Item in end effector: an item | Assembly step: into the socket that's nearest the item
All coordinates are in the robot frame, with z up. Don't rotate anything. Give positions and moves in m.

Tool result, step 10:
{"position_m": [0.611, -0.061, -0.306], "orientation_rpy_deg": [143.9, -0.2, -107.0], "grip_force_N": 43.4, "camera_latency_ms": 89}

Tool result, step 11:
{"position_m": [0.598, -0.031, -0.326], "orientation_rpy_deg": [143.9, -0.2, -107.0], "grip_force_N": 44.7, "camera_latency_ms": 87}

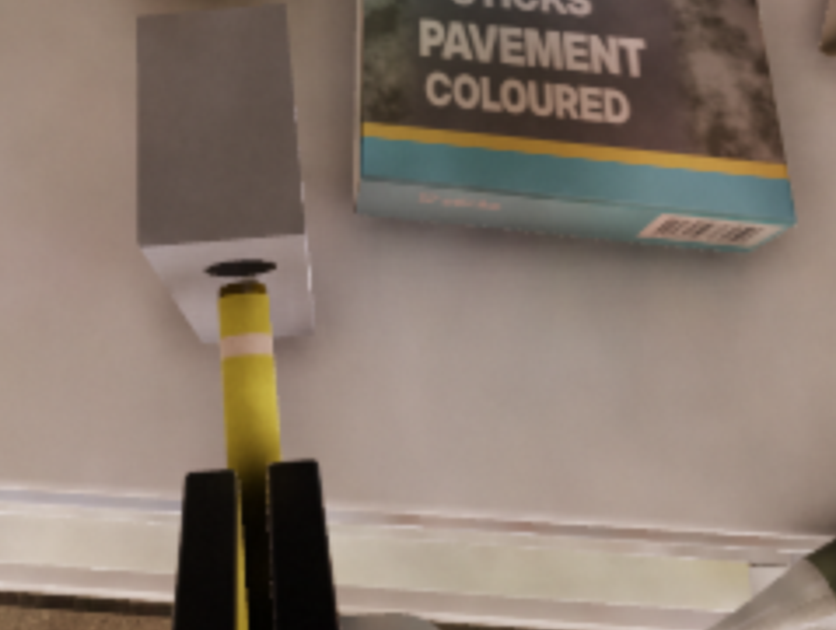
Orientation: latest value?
[143.9, -0.2, -107.0]
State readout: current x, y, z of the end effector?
[0.598, -0.031, -0.326]
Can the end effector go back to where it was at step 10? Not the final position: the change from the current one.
[0.013, -0.030, 0.020]
